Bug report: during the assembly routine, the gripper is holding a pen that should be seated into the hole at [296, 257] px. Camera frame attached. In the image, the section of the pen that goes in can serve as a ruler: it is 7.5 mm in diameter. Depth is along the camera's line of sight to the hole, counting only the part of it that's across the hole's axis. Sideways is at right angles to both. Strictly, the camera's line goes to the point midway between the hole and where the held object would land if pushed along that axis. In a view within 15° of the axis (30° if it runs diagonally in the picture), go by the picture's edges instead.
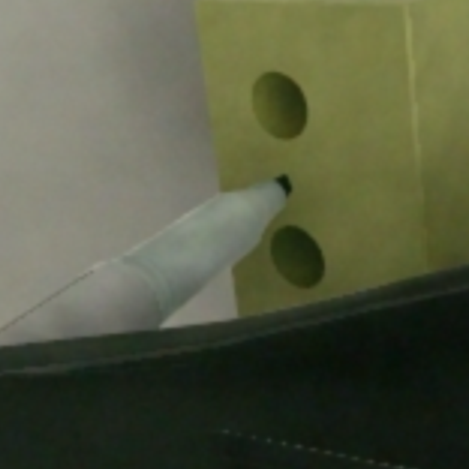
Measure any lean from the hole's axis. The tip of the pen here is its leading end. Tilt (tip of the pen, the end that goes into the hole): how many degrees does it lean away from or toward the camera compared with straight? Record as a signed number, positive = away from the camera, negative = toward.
3°
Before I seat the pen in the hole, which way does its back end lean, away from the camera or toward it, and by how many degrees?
Toward the camera, by 3 degrees.
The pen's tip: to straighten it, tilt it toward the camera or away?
Toward, by 3°.
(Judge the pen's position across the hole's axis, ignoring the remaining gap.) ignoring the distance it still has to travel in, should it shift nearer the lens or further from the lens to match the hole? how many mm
further from the lens, 8 mm
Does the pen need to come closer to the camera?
No.
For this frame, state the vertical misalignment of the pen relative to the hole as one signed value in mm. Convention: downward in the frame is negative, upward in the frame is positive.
+9 mm
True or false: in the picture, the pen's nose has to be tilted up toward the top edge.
False
